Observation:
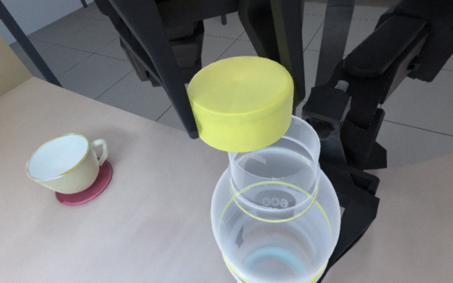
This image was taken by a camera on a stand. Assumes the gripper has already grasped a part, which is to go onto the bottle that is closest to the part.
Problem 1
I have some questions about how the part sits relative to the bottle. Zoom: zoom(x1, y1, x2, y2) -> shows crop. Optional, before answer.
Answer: zoom(160, 60, 380, 280)
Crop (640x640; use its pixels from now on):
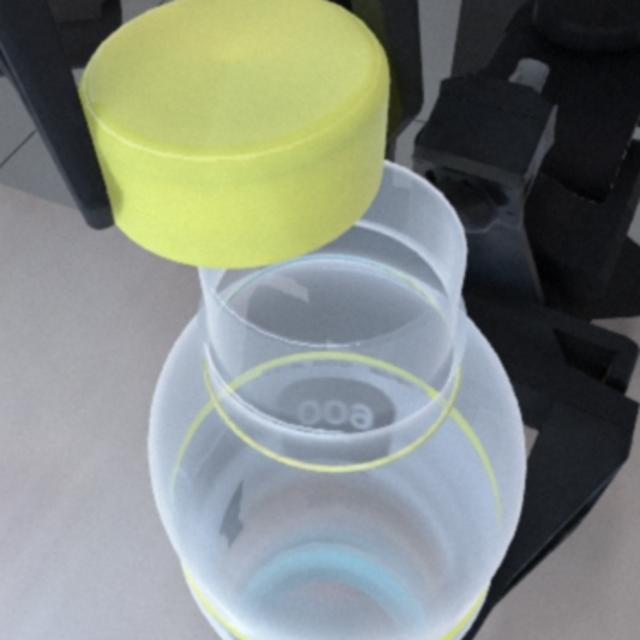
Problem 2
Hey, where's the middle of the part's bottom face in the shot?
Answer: (239, 165)
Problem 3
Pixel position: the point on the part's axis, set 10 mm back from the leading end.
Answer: (233, 111)
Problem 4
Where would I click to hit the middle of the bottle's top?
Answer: (327, 240)
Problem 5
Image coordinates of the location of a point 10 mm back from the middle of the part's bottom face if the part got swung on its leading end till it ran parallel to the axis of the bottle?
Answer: (233, 112)
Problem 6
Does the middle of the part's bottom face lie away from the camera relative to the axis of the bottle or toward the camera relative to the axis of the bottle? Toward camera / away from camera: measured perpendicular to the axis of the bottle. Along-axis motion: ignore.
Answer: away
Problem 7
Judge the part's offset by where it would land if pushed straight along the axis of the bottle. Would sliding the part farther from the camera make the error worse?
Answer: Yes
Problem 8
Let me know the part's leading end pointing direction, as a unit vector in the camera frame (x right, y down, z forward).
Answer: [0.12, 0.69, 0.71]
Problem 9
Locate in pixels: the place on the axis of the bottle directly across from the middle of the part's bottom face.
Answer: (327, 222)
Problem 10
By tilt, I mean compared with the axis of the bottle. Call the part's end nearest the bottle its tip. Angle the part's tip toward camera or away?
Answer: away
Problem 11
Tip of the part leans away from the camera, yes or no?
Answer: No
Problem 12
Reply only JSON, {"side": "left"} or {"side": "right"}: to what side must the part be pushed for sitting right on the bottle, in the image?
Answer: {"side": "right"}
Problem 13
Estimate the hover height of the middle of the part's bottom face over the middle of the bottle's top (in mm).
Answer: 4
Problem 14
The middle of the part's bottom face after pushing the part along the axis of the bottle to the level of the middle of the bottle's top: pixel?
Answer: (241, 183)
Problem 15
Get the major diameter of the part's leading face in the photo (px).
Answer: 283
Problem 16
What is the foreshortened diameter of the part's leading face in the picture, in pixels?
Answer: 185
